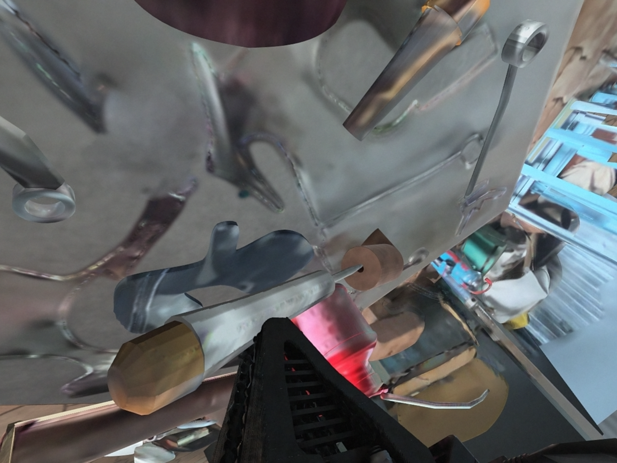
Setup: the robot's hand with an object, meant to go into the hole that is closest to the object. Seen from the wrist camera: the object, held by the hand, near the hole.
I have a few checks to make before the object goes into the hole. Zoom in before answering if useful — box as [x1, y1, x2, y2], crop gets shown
[320, 220, 420, 320]
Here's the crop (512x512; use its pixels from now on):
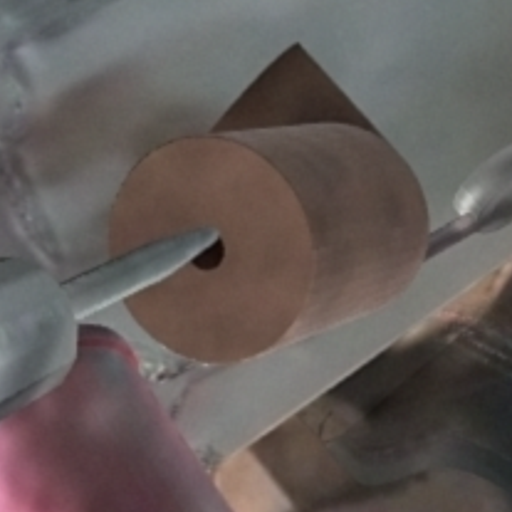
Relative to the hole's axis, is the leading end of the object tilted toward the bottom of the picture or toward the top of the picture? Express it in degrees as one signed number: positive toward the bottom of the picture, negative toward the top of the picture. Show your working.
Leading end at (211, 233)
50 mm back along its center line: (86, 293)
If it were straight, that would be at (58, 266)
The difference has a component of 31.7 px toward the bottom of the picture
At about 6.86 px/mm, that's 31.7 / 6.86 = 4.6 mm
Its rear end leans asin(4.6 / 50) = 5° that way, so its leading end points toward the top of the picture
Answer: -5
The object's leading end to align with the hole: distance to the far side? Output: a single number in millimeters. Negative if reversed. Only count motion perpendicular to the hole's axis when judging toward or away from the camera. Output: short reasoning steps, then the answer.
Leading end at (211, 233), hole at (205, 249)
Gap along the axis ≈ 1.9 mm
Pushed straight in, it lands at (216, 232)
Its miss has a component of 14.5 px to the near side
Scale that way ≈ 5.06 px/mm
Offset = 14.5 / 5.06 = 2.9 mm
Answer: +2.9
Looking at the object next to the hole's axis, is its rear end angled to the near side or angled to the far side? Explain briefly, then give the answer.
Leading end at (211, 233)
50 mm back along its center line: (86, 293)
If it were straight, that would be at (58, 266)
The difference has a component of 19.5 px to the near side
At about 5.69 px/mm, that's 19.5 / 5.69 = 3.4 mm
Its rear end leans asin(3.4 / 50) = 4° that way, so its leading end points to the far side
Answer: Near side
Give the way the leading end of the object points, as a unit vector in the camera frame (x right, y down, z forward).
[0.53, -0.07, 0.85]
